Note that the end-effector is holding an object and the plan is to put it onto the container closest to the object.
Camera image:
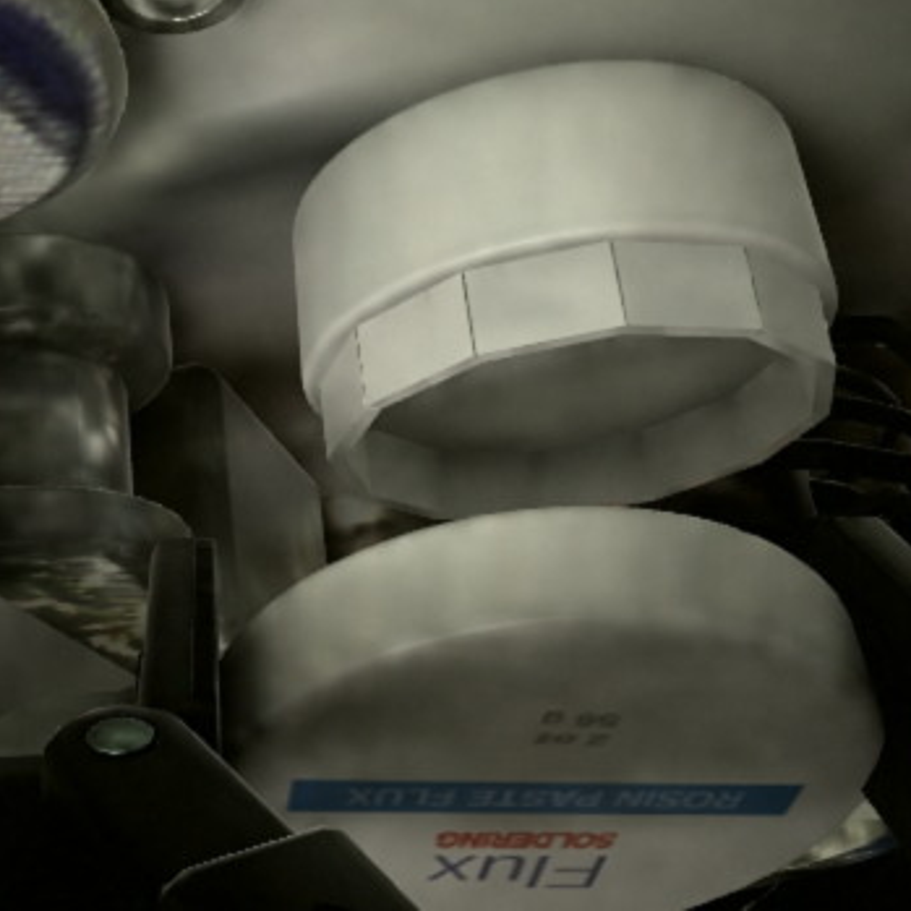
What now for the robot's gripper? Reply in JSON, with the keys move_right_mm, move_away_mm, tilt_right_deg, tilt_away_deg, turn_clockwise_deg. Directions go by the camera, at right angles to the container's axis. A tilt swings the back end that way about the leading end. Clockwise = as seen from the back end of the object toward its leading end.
{"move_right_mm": 10.2, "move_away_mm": 12.7, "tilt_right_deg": -2, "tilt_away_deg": 19, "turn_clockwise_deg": 0}
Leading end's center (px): [522, 694]
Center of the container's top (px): [578, 437]
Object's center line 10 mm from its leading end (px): [538, 784]
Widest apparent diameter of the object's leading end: 650 px
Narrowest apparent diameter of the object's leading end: 330 px
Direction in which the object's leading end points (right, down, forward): [-0.03, -0.76, 0.65]
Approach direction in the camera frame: [-0.08, -0.92, 0.38]
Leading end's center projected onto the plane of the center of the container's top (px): [479, 411]
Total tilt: 19°
